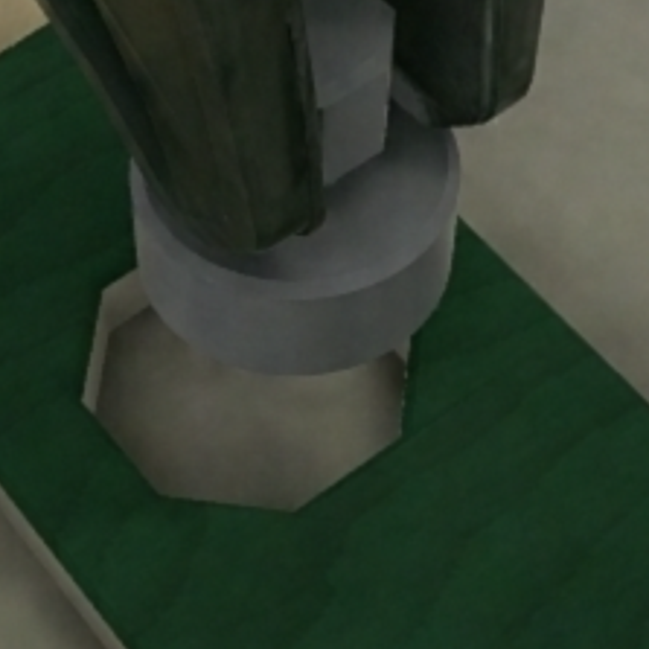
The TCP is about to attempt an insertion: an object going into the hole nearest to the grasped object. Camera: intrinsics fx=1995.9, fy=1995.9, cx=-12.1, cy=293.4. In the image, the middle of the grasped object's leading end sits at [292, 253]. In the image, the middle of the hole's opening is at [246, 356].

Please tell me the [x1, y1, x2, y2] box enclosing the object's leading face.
[138, 134, 451, 383]

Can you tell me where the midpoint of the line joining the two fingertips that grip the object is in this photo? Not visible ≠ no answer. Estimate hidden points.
[405, 169]

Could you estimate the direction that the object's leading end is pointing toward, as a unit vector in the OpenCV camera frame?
[0.12, 0.58, 0.81]

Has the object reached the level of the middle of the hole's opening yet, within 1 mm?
no

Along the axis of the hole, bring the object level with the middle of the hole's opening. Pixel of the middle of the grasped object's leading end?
[291, 358]

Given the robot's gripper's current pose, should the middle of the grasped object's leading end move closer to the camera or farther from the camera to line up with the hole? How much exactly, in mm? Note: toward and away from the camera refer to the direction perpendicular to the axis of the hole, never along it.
farther, 0.3 mm

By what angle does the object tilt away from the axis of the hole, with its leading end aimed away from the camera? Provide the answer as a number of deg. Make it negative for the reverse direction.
-5

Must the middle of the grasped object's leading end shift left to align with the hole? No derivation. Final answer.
yes

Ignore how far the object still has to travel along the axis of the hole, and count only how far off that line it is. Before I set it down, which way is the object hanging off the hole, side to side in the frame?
Right
